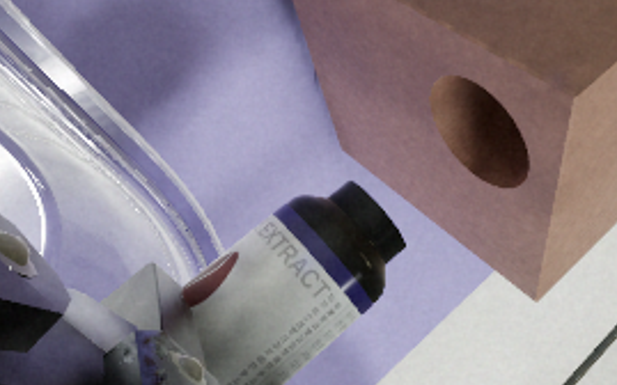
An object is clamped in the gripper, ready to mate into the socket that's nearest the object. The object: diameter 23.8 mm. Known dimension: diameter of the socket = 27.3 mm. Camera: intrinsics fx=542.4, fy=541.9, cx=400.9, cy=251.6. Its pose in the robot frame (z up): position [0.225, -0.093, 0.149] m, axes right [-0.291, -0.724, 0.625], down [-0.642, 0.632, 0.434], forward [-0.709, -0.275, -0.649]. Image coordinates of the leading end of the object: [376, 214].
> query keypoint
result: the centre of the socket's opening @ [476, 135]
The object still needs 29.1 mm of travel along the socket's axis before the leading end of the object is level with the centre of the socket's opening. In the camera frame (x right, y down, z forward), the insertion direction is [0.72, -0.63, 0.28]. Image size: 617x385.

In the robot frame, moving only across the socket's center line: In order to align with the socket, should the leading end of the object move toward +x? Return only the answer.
No

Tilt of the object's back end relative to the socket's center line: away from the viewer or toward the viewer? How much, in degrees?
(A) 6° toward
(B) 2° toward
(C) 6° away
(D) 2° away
C

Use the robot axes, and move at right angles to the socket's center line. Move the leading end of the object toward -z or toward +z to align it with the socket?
-z

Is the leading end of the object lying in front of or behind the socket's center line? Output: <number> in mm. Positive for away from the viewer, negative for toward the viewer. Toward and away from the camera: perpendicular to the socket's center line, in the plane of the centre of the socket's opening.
-5.2

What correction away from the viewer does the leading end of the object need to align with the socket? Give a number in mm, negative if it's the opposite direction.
5.2

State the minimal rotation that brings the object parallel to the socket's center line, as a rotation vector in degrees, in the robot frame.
[4, 0, -5]

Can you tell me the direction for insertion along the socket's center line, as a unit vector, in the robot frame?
[0.00, -1.00, 0.00]

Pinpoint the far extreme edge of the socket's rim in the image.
[453, 154]

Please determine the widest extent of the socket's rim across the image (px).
133

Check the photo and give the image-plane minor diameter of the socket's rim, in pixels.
69

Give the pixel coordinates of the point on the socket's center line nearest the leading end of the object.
[372, 222]

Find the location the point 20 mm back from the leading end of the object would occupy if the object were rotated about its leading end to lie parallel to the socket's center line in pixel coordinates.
[290, 286]

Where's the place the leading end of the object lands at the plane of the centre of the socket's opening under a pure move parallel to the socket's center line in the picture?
[485, 124]

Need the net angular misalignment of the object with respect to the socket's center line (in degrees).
6
